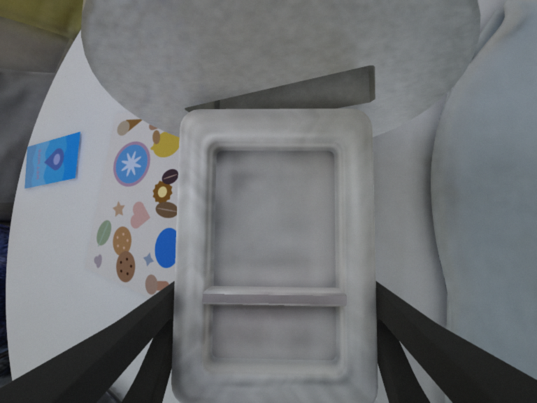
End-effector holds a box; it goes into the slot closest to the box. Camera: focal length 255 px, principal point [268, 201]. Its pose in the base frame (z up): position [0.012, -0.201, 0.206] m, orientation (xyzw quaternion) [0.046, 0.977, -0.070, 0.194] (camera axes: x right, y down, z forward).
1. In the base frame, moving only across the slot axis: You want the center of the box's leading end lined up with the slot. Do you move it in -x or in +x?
-x
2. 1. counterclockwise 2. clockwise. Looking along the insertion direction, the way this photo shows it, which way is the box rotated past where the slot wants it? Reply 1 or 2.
2
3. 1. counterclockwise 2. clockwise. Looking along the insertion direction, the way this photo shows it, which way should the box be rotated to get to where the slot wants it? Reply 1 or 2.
1
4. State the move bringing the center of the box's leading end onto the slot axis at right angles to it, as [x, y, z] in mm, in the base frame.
[-1.3, 0.1, 2.4]
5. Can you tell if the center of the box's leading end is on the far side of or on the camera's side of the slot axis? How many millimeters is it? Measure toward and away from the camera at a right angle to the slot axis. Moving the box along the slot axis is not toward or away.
far side, 2.7 mm
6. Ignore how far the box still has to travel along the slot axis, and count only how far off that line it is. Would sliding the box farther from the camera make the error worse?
Yes
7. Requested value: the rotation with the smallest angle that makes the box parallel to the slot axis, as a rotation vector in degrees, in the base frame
[3, 0, 1]
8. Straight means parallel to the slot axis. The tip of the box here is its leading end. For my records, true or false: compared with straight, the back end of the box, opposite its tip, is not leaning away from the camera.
False
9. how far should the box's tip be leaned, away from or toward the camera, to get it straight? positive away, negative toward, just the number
+3°
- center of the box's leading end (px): [275, 118]
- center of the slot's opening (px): [276, 105]
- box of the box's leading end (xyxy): [187, 106, 364, 128]
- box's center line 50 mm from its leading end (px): [274, 233]
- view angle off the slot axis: 62°
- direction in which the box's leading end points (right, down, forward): [0.01, -1.00, 0.07]
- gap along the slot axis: 4.9 mm
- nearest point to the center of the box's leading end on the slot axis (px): [276, 115]
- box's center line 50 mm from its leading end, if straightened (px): [274, 233]
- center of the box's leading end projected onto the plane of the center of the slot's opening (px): [275, 108]
